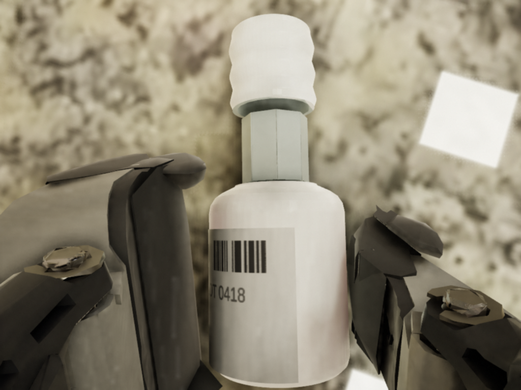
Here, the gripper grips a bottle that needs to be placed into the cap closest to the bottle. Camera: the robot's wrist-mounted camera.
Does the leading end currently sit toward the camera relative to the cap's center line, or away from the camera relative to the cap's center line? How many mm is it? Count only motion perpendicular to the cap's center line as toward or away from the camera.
2 mm away
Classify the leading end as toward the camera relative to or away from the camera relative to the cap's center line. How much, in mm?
2 mm away
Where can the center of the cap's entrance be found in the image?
(273, 110)
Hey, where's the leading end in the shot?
(274, 118)
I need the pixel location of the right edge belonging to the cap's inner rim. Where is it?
(310, 108)
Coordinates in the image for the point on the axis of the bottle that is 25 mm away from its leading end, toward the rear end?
(276, 220)
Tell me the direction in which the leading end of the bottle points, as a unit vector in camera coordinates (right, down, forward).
[-0.02, -1.00, 0.09]
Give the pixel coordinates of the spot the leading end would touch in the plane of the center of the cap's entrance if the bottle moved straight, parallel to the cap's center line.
(274, 112)
